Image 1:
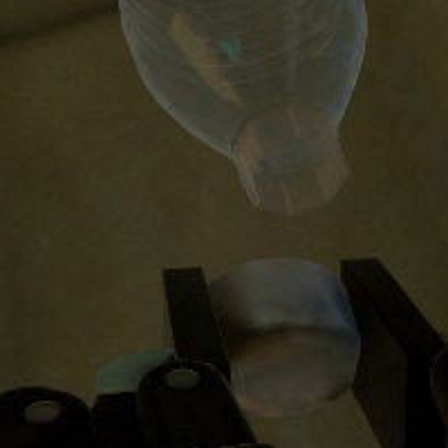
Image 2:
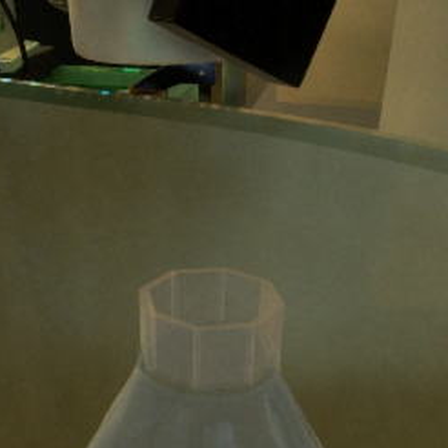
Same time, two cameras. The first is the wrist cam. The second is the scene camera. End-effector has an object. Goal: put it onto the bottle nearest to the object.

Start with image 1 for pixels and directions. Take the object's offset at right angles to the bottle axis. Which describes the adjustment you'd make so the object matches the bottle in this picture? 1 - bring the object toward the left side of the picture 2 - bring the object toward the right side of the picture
2

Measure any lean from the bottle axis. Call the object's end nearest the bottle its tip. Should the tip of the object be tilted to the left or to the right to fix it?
The tip should be tilted to the left.

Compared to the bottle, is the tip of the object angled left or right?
Right.
